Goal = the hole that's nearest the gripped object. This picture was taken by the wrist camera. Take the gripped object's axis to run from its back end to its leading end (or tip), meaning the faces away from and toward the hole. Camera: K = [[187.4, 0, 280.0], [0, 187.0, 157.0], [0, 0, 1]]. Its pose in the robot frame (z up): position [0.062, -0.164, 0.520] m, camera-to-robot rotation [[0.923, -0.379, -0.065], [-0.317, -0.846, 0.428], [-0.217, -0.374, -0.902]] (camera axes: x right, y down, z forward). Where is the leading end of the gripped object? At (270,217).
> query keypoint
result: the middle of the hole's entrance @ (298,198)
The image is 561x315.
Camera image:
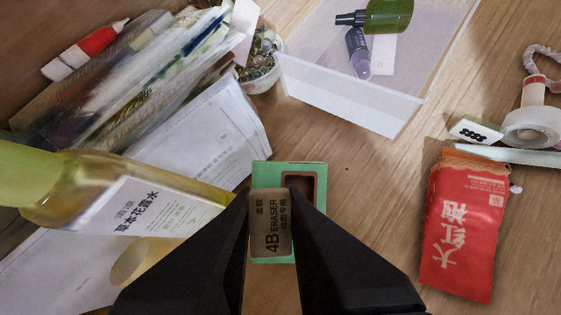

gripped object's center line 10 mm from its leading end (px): (270,223)
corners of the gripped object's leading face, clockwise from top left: (250,188), (288,186), (290,244), (252,247)
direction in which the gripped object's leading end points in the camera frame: [-0.06, -0.05, 1.00]
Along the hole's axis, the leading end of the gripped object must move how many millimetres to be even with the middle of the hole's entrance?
Unclear from this far: about 24 to 42 mm. A closer look would settle it.
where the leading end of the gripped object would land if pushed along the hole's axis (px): (270,202)
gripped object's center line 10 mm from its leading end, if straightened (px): (270,223)
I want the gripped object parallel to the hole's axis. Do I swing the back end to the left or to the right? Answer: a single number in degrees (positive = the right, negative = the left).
-1
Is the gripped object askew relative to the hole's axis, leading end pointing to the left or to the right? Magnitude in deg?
1 degree left
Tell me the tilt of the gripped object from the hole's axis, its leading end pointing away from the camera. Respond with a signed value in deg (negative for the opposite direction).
0
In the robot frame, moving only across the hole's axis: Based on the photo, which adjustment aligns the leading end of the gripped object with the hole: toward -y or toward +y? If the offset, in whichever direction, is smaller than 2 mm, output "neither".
-y
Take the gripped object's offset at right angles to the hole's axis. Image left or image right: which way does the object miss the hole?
Image left
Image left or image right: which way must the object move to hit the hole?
Image right
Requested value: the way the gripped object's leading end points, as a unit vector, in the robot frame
[-0.10, 0.49, -0.87]
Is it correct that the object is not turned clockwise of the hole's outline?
Yes
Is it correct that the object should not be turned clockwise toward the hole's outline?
No
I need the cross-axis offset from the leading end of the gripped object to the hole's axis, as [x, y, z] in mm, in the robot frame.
[22.5, -4.9, -5.0]
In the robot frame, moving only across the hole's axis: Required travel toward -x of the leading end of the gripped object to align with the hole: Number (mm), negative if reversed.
-22
